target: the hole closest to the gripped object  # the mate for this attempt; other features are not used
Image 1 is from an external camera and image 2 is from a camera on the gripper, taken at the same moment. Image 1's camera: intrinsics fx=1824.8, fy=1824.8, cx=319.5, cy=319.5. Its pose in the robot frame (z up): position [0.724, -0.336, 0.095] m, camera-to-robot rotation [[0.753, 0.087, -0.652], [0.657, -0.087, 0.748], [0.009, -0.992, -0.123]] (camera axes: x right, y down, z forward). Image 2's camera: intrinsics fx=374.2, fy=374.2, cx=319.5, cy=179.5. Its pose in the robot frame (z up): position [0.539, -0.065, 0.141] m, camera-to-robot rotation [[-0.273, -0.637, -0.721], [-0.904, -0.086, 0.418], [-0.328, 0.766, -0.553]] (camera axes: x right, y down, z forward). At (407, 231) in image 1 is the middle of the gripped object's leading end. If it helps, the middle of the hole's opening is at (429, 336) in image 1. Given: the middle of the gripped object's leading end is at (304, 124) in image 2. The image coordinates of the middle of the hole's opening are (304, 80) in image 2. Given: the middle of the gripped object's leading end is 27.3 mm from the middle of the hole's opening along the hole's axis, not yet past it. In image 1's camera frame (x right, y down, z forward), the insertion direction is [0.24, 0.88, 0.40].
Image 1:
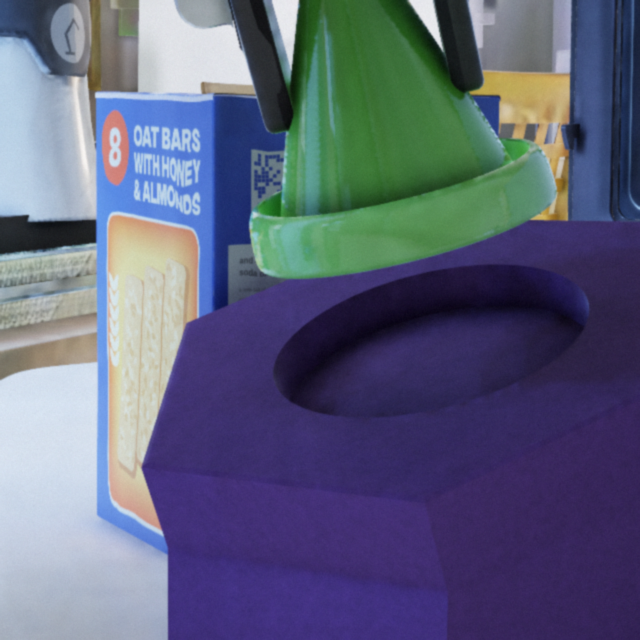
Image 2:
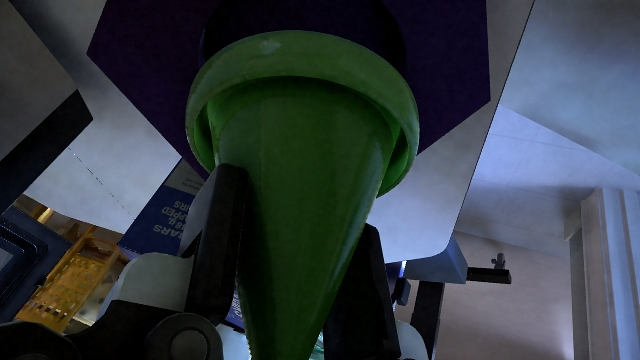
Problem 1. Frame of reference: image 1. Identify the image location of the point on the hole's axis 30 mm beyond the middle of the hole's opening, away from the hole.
(400, 220)
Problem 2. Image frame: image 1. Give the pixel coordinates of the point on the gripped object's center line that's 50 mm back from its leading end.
(353, 17)
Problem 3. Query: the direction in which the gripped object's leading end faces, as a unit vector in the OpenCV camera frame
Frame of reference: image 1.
[0.25, 0.94, 0.22]
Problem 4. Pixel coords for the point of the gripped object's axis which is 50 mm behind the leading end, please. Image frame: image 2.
(288, 278)
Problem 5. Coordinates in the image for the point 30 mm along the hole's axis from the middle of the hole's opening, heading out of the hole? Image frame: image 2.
(305, 133)
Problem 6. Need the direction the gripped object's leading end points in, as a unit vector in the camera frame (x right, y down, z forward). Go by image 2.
[0.06, -0.84, 0.55]
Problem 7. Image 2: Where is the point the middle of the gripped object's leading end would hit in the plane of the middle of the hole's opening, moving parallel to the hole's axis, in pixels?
(303, 76)
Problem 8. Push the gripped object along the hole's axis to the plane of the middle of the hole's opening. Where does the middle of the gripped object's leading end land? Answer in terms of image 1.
(433, 336)
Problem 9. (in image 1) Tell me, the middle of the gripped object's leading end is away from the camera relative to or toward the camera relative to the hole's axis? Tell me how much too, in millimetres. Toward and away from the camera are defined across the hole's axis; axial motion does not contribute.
Toward, 1.0 mm
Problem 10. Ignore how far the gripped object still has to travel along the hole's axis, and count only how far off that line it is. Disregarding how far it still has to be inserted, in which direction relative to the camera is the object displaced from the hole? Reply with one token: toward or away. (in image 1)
toward
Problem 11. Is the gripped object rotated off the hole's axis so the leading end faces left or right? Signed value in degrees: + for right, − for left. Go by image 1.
0
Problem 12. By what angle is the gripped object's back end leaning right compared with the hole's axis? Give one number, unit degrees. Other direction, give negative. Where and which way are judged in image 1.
0
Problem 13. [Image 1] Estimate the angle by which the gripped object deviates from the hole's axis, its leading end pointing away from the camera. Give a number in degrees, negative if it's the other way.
-11
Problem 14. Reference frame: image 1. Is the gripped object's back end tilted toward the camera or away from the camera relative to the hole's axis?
Away
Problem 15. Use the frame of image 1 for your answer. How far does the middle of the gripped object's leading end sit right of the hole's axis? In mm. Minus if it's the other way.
0.9
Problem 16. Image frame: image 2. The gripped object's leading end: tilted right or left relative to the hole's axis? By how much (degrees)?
Right, 5°
